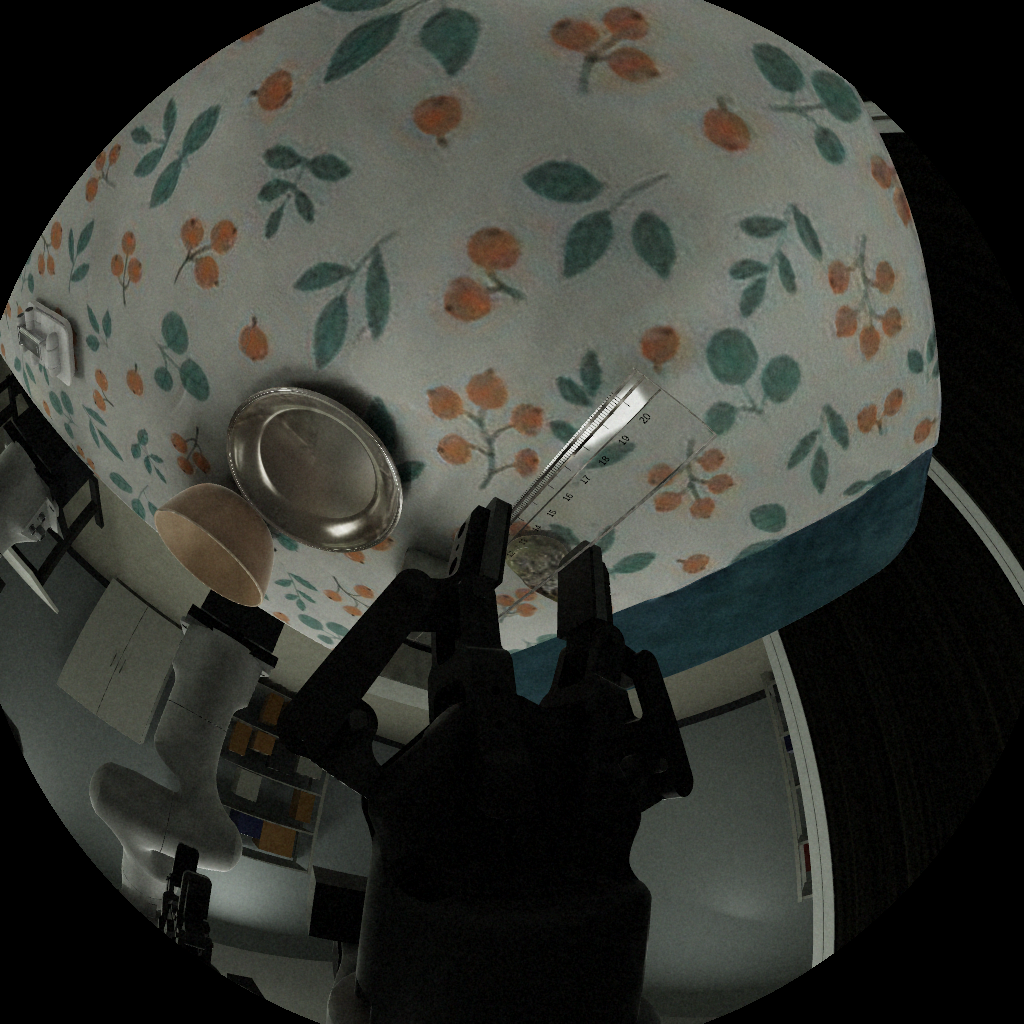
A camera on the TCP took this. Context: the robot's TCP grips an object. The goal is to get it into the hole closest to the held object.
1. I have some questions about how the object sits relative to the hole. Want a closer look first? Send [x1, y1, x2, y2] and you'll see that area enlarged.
[370, 580, 480, 690]
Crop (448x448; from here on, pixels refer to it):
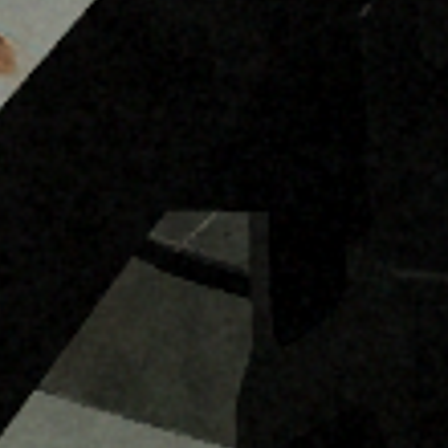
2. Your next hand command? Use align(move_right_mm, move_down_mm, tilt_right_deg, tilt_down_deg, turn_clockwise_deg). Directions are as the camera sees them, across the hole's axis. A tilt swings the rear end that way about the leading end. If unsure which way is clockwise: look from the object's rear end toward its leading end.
align(0.3, 0.2, -3, -4, 0)
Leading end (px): [227, 266]
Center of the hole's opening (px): [222, 276]
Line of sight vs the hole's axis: 28 deg
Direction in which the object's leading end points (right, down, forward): [-0.50, 0.57, 0.65]
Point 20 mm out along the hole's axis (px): [256, 230]
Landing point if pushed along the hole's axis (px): [220, 275]
